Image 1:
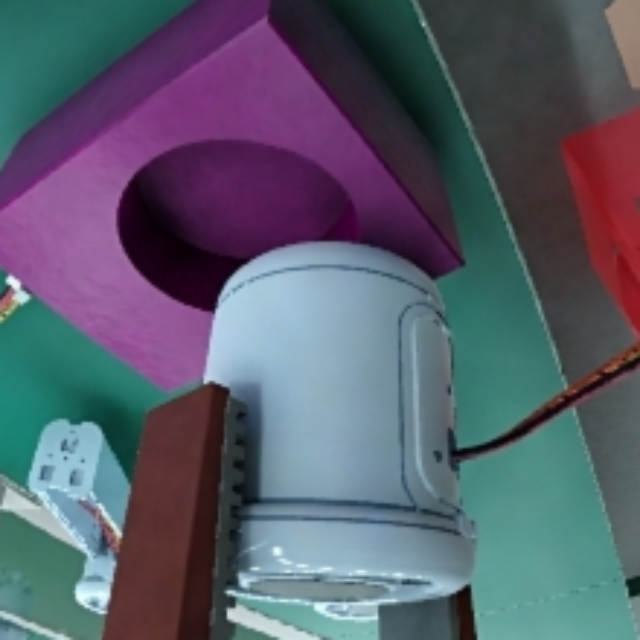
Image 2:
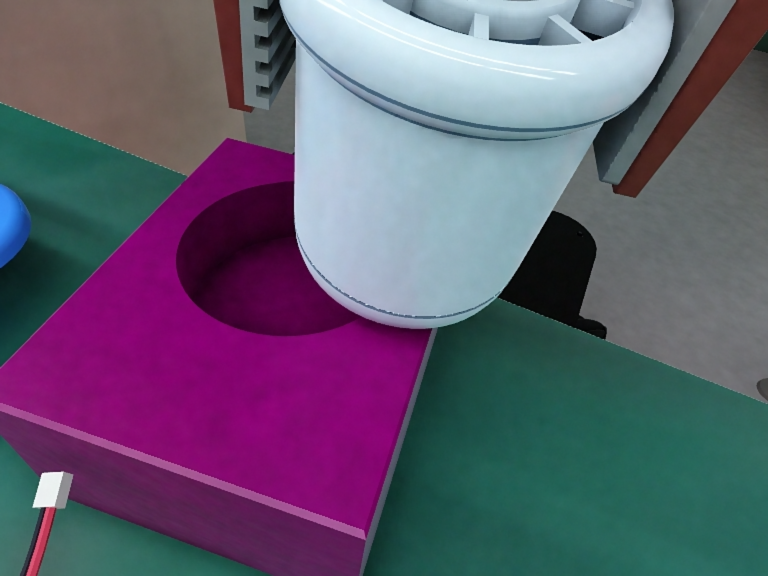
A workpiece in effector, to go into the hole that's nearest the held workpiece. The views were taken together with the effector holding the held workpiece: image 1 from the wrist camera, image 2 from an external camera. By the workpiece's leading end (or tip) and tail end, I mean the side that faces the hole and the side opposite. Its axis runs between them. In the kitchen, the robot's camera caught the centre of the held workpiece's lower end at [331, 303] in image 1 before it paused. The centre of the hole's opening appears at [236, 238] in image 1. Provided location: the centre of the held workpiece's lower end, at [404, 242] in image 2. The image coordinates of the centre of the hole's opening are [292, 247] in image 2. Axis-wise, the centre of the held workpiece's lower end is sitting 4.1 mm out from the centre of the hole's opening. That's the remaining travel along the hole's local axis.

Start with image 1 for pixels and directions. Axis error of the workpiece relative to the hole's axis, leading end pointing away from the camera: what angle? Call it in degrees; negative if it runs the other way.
-8.7
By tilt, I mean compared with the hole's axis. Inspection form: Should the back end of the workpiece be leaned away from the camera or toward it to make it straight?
The back end should be leaned 8.7° toward the camera.
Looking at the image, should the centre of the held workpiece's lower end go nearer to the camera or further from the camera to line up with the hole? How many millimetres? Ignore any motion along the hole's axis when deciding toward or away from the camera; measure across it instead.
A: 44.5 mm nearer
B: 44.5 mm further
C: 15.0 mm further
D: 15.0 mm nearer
D
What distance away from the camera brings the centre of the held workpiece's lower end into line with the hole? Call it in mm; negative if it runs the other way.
-15.0
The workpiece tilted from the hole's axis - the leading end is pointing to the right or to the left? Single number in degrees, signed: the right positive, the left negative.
2.0
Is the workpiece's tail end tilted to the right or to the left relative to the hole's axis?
Left
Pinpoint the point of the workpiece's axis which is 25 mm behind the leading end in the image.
[327, 404]
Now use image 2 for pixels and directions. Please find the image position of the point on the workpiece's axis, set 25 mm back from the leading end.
[426, 161]
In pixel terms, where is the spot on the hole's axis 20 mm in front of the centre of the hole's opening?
[289, 177]
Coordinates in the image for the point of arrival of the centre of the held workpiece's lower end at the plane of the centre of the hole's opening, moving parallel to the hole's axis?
[402, 255]
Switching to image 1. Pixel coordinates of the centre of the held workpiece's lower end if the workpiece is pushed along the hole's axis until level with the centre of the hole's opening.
[331, 289]
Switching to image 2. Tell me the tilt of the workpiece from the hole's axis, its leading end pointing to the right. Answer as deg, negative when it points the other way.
-3.2
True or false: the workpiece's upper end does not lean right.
false
